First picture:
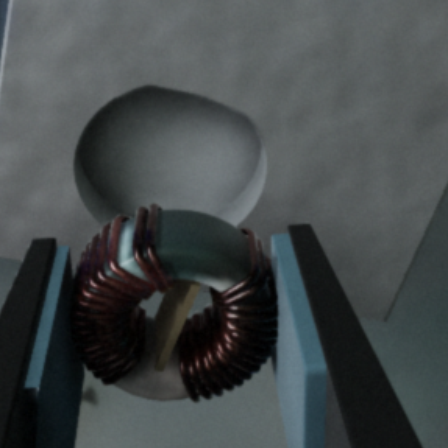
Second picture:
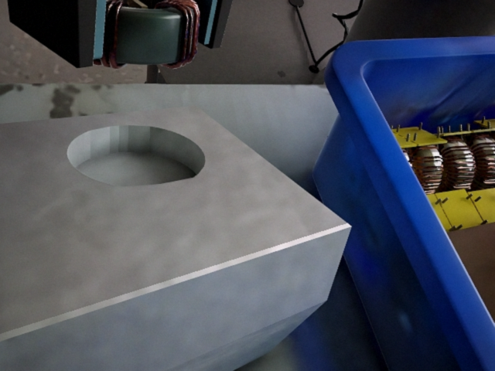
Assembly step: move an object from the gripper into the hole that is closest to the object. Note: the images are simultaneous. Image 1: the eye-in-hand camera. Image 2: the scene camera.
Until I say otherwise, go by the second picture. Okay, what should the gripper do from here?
Move the object 4 mm right and 4 mm toward the camera. Then push it straight in.
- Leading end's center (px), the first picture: (174, 274)
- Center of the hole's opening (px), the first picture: (170, 170)
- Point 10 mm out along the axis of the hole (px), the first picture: (171, 195)
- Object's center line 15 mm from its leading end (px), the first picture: (176, 329)
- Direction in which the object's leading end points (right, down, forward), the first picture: [-0.05, -0.52, 0.85]
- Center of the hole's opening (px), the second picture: (138, 152)
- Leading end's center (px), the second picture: (130, 54)
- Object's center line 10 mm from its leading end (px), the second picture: (131, 18)
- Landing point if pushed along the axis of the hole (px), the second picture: (127, 146)
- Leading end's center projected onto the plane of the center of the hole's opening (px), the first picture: (172, 192)

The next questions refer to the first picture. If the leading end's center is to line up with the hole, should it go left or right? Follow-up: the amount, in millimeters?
0 mm
